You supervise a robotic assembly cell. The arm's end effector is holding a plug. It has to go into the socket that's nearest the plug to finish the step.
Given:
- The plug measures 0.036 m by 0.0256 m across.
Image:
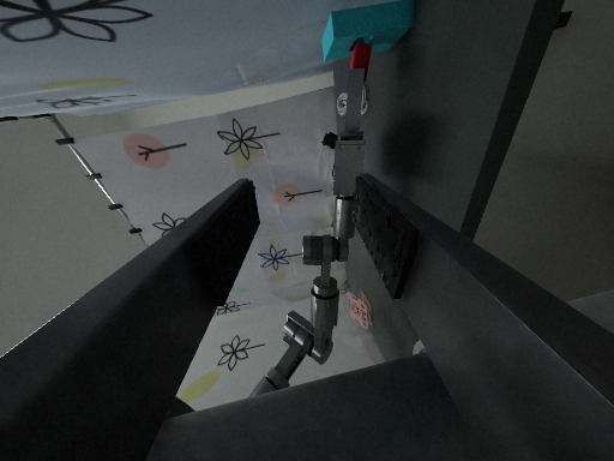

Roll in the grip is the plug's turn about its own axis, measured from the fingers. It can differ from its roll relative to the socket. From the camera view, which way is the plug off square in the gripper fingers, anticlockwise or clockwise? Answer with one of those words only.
clockwise
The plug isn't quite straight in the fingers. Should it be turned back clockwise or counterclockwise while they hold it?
It should be turned back counterclockwise, 12 degrees.
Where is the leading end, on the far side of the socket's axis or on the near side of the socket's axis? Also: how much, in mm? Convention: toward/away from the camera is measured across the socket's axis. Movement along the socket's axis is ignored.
Can't tell exactly from this view: somewhere between 7.0 mm to the near side and 11.0 mm to the far side. I'd look again from closer, or from another side.
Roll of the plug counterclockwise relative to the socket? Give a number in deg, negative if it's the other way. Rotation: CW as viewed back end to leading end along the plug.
+8
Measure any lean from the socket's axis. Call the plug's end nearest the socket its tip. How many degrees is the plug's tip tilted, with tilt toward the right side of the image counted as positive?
15°
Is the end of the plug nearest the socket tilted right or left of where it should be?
right
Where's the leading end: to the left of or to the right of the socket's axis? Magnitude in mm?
right, 1.7 mm
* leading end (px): (361, 48)
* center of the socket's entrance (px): (360, 43)
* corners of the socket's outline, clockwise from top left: (356, 38), (374, 35), (364, 48), (348, 51)
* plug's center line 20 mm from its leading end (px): (359, 64)
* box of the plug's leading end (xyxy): [351, 41, 373, 54]
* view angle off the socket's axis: 70°
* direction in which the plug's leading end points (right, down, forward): [0.08, -0.91, -0.41]
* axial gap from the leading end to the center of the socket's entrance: 6.4 mm
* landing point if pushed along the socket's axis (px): (361, 43)
